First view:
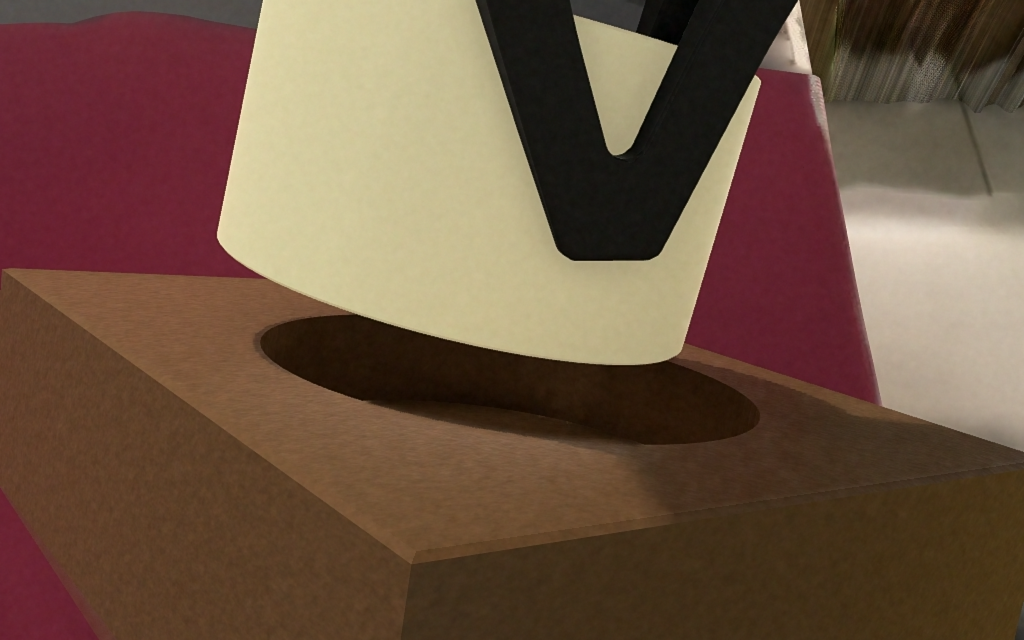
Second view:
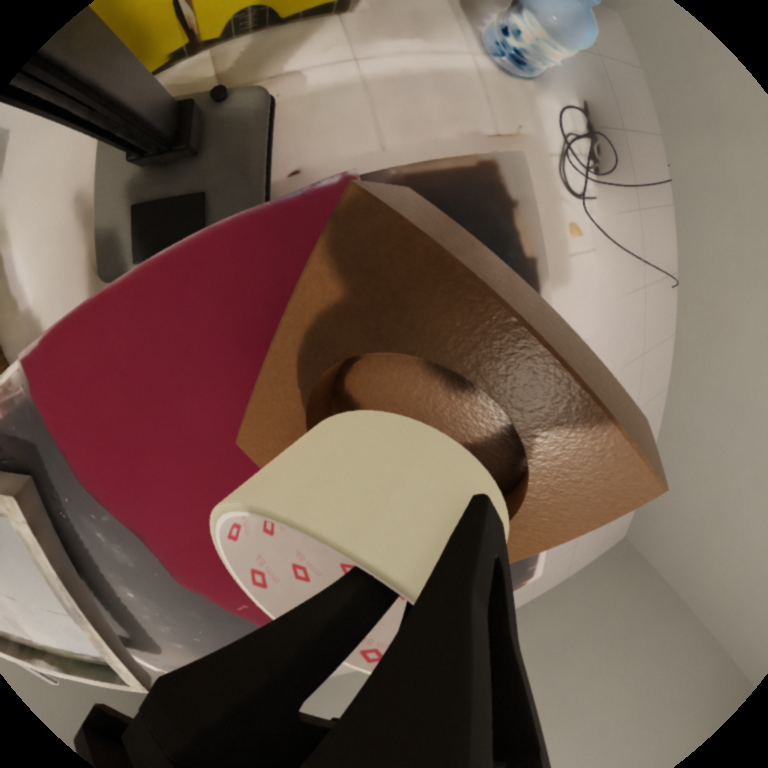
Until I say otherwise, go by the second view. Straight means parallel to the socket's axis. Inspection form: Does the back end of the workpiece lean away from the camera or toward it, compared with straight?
The back end leans 6° toward the camera.
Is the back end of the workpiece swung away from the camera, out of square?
No
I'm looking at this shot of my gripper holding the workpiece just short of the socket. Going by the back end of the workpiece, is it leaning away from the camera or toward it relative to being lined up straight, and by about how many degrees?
Toward the camera, 6°
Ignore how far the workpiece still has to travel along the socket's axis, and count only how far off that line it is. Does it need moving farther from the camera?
No.
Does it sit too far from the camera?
Yes.
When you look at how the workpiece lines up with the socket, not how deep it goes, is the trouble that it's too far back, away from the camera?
Yes
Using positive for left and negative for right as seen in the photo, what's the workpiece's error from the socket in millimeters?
-5.1 mm
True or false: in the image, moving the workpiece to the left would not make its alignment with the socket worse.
True
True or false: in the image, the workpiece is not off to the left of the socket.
True
